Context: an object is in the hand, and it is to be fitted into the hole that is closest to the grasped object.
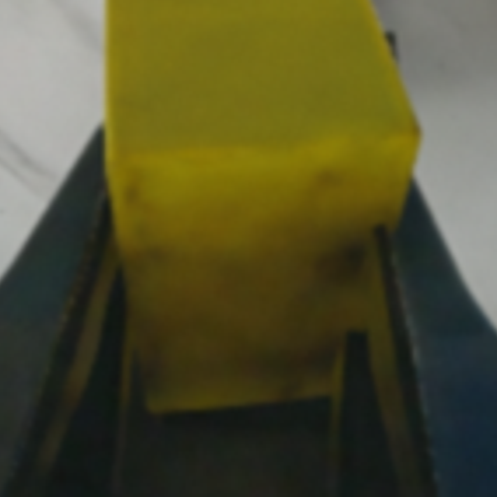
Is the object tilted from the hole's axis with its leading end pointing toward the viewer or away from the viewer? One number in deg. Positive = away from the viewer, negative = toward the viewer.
-7
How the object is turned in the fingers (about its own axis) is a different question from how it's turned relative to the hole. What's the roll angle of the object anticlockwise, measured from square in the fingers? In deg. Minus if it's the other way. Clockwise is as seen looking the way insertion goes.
9
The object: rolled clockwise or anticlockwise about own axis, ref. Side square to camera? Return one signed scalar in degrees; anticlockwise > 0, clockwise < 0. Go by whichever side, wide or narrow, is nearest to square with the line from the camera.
9
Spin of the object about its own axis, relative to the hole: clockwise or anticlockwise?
anticlockwise
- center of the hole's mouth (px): (263, 338)
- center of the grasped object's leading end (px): (237, 323)
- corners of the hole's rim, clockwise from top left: (171, 248), (359, 254), (365, 431), (154, 425)
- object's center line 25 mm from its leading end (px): (241, 231)
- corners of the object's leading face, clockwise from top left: (137, 254), (315, 239), (348, 394), (146, 415)
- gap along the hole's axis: 6.9 mm
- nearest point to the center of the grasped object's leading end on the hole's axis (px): (265, 322)
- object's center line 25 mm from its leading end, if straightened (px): (242, 252)
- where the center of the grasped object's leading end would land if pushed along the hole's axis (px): (236, 338)
